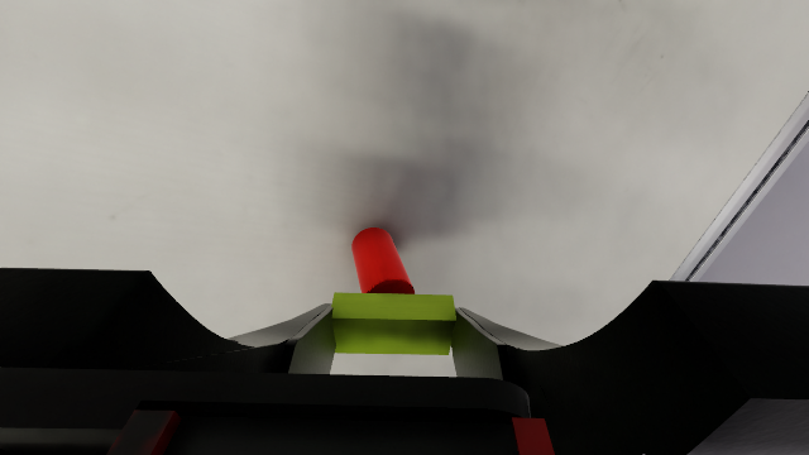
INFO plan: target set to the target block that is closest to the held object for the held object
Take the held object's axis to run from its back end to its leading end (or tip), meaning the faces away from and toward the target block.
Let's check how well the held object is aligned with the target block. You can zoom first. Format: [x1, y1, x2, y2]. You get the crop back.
[330, 220, 490, 380]
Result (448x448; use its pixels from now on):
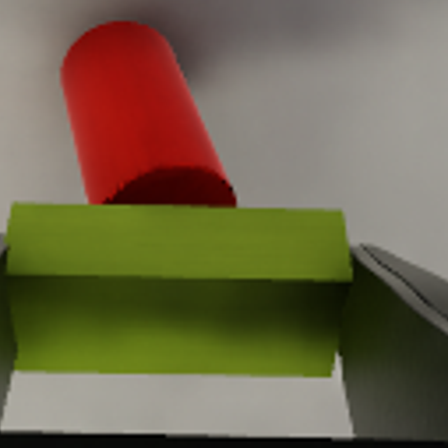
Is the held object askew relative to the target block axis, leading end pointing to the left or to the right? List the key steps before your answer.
Leading end at (176, 257)
10 mm back along its center line: (175, 311)
If it were straight, that would be at (191, 302)
The difference has a component of 18.0 px to the left
At about 6.67 px/mm, that's 18.0 / 6.67 = 2.7 mm
Its back end leans asin(2.7 / 10) = 16° that way, so its leading end points to the right
So: right
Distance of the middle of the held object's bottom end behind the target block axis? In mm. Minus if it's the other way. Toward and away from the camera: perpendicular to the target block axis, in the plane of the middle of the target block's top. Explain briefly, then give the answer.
Leading end at (176, 257), target block at (168, 224)
Gap along the axis ≈ 8.2 mm
Pushed straight on, it lands at (166, 224)
Its miss has a component of 0.7 px toward the viewer
Scale that way ≈ 4.55 px/mm
Offset = 0.7 / 4.55 = 0.2 mm
So: -0.2
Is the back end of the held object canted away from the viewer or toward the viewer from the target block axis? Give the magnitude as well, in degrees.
8° away
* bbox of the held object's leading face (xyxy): [11, 201, 343, 307]
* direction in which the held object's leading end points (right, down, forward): [-0.01, -0.63, 0.78]
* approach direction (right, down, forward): [-0.25, -0.46, 0.85]
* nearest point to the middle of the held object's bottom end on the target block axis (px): (178, 257)
